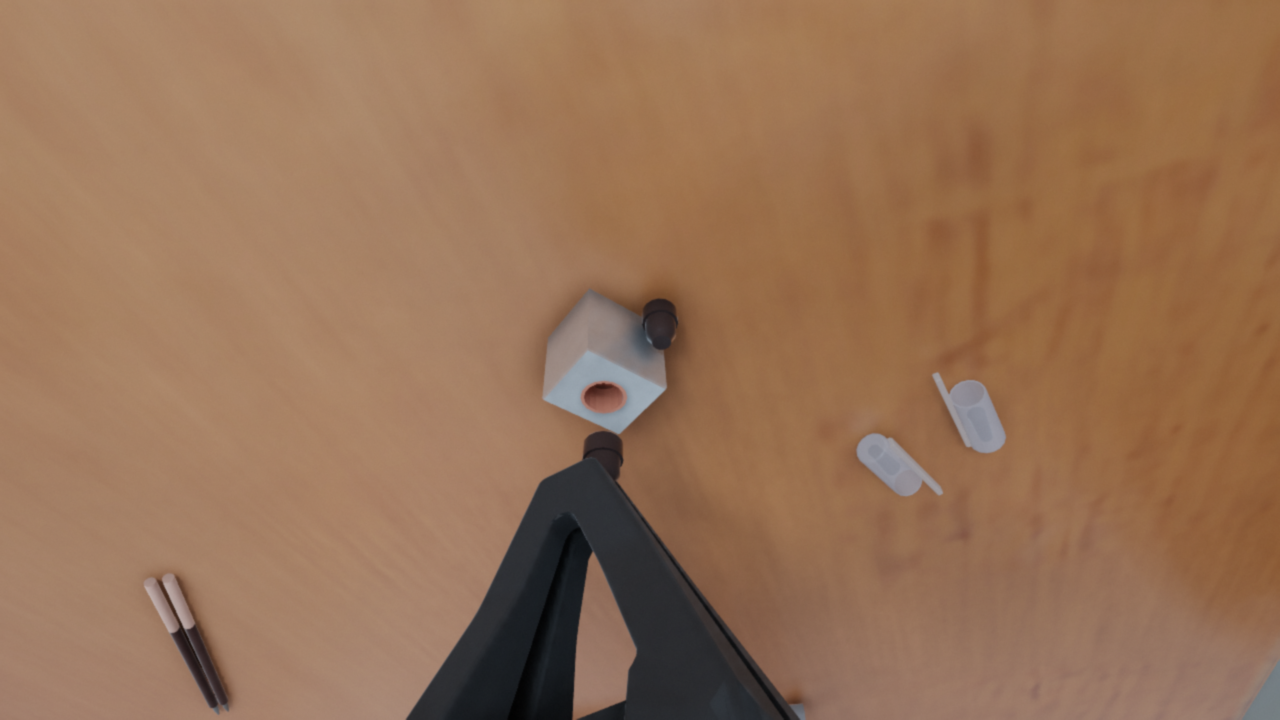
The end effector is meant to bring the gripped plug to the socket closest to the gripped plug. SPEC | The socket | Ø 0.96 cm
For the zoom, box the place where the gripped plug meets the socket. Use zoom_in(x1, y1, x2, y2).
zoom_in(500, 310, 650, 460)
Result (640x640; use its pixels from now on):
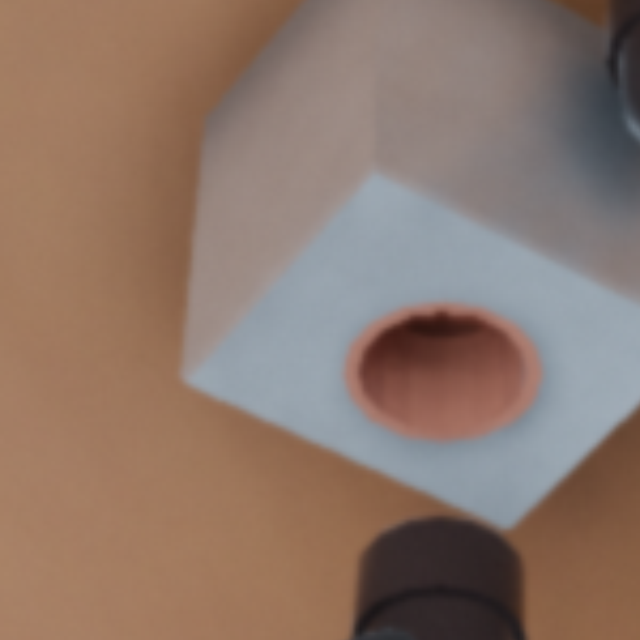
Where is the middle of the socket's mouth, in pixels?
(443, 373)
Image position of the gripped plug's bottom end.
(440, 560)
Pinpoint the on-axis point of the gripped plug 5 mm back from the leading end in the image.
(439, 633)
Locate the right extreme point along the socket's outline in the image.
(527, 373)
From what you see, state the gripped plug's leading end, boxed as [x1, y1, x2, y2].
[356, 504, 525, 613]
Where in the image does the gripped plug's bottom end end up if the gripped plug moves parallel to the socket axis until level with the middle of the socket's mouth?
(442, 342)
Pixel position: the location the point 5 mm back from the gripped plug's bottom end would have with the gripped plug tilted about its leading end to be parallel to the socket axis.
(440, 632)
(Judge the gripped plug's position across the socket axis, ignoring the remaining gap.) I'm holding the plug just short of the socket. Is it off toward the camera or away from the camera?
It's off toward the camera.
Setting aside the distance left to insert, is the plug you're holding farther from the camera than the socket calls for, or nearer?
Nearer
